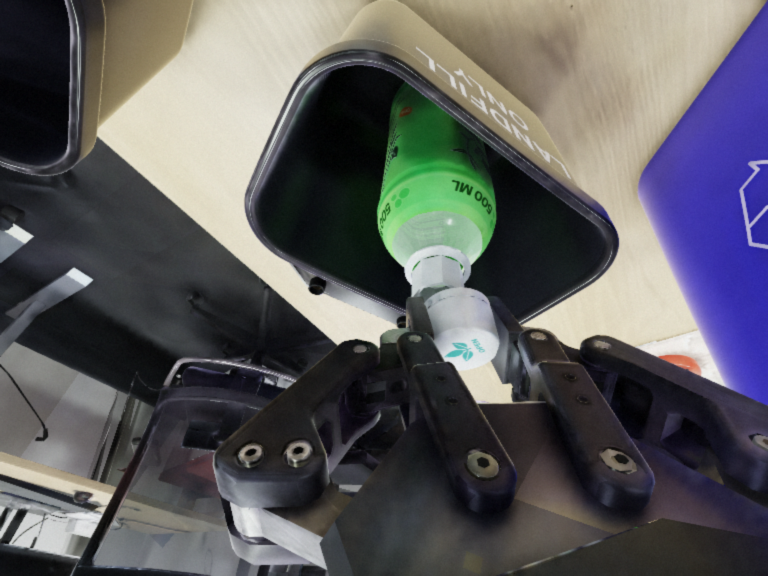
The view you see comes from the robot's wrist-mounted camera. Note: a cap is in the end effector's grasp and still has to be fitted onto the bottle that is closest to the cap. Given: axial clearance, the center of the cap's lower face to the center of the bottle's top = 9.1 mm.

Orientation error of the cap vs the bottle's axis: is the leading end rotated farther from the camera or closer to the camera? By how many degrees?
Farther, 1°
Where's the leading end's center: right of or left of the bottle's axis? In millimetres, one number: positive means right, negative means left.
7
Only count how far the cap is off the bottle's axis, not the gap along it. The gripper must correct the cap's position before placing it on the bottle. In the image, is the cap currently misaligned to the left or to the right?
To the right
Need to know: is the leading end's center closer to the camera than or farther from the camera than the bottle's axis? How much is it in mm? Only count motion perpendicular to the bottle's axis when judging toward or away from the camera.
Closer, 3 mm
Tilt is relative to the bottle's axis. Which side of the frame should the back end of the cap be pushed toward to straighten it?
Left
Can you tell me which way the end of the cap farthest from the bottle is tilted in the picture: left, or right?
Right
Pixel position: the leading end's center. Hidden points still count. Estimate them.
(454, 311)
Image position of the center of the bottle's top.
(438, 300)
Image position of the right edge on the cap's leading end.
(489, 307)
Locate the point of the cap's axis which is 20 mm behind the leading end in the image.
(462, 349)
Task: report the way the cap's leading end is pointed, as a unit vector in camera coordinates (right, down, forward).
[-0.02, -0.71, 0.70]
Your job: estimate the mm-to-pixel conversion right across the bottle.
2.2
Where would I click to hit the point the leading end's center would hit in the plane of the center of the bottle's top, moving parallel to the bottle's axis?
(453, 295)
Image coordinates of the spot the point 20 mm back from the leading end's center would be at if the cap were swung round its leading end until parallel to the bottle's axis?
(457, 350)
